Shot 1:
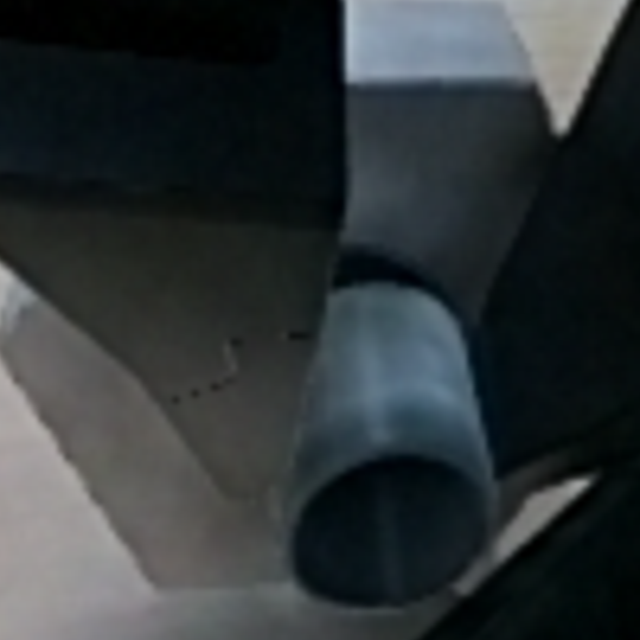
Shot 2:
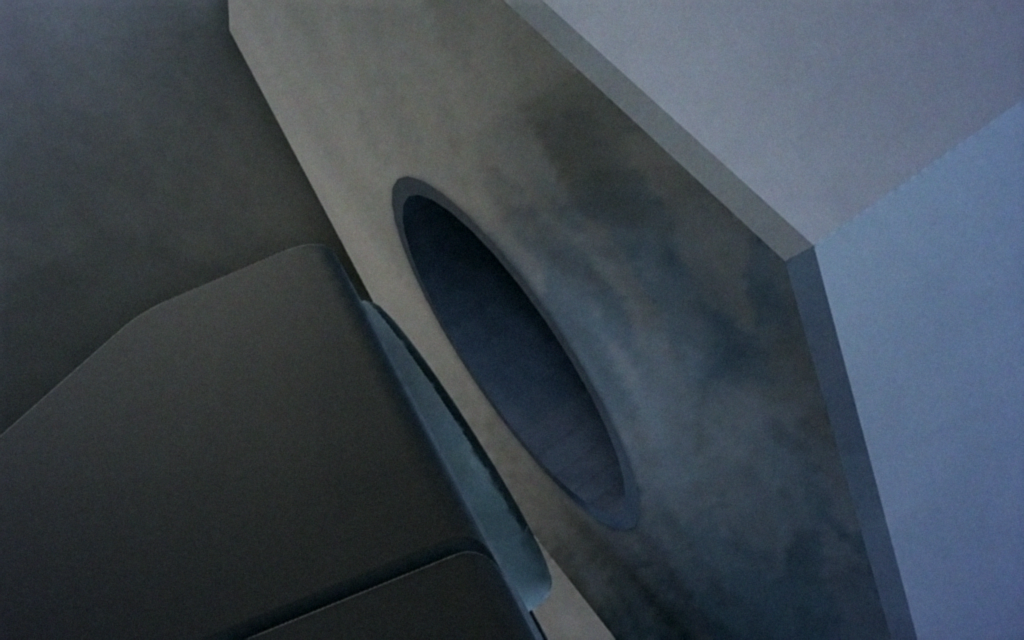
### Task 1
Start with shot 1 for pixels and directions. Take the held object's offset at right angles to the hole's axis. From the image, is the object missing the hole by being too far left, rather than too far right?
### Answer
No
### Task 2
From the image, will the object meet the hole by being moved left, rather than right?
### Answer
Yes
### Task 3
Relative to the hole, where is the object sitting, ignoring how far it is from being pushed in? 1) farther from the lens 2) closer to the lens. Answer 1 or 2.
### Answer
2
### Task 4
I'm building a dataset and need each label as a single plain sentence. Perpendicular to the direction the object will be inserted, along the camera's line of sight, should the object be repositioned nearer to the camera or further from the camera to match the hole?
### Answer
It should be repositioned further from the camera.
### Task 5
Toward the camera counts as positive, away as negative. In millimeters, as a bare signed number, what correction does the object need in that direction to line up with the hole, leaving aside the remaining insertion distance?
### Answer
-1.0
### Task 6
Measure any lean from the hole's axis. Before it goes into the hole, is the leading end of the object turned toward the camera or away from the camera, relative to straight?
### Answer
toward
